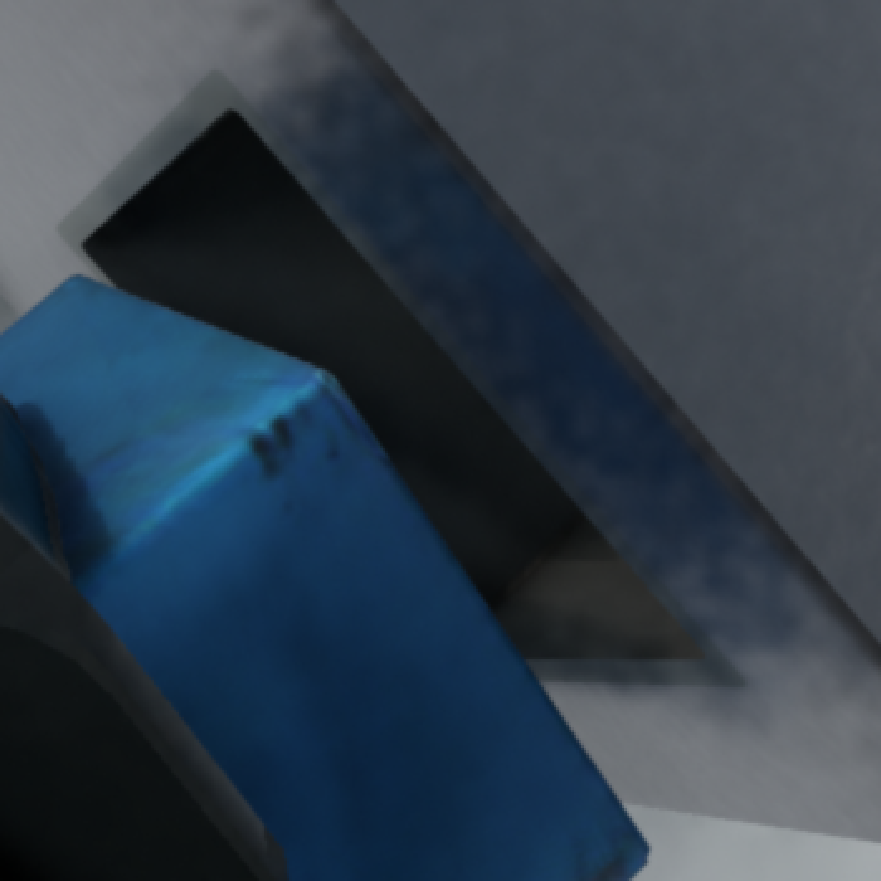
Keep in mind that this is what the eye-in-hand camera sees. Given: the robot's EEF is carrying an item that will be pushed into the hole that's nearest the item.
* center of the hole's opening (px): [356, 427]
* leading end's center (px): [351, 544]
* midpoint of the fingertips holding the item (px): [98, 686]
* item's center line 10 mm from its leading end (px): [259, 625]
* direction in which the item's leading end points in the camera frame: [0.74, -0.64, 0.22]
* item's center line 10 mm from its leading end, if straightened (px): [265, 629]
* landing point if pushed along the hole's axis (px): [397, 498]
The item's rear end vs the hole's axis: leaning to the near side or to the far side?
far side
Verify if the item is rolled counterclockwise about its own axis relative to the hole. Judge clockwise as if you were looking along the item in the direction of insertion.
no
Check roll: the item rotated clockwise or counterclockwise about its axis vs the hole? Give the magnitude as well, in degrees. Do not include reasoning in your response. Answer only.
19° clockwise
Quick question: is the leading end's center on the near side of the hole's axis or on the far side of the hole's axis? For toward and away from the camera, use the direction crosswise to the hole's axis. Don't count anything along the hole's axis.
far side
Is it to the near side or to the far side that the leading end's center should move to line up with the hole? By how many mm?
5.5 mm to the near side
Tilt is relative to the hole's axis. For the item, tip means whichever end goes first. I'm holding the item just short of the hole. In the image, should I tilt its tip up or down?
Up
